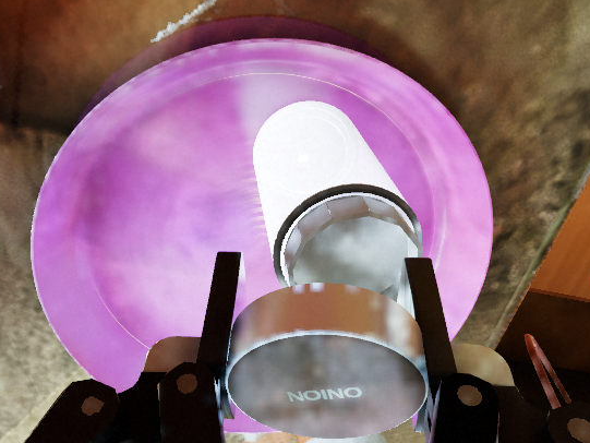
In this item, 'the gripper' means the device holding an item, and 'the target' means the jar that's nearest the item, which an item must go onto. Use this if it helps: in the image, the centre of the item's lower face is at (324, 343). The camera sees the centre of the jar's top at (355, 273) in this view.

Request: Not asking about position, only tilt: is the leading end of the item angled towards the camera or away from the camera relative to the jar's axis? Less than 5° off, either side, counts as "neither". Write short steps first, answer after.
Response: Leading end at (324, 343)
10 mm back along its center line: (324, 382)
If it were straight, that would be at (333, 374)
The difference has a component of 6.7 px away from the camera
At about 3.44 px/mm, that's 6.7 / 3.44 = 1.9 mm
Its rear end leans asin(1.9 / 10) = 11° that way, so its leading end points towards the camera
Final answer: towards

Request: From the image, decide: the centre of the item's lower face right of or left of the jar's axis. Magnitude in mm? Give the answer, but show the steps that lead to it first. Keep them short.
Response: Leading end at (324, 343), jar at (355, 273)
Gap along the axis ≈ 26.7 mm
Pushed straight on, it lands at (306, 279)
Its miss has a component of 48.4 px left
Scale that way ≈ 3.72 px/mm
Offset = 48.4 / 3.72 = 13.0 mm
Final answer: left, 13.0 mm

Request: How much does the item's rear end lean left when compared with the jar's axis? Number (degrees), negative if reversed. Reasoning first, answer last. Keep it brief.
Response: Leading end at (324, 343)
10 mm back along its center line: (324, 382)
If it were straight, that would be at (333, 374)
The difference has a component of 11.1 px left
At about 4.62 px/mm, that's 11.1 / 4.62 = 2.4 mm
Its rear end leans asin(2.4 / 10) = 14° that way, so its leading end points right
Final answer: +14

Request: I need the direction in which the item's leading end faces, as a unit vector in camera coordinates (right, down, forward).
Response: [0.09, -0.69, 0.72]
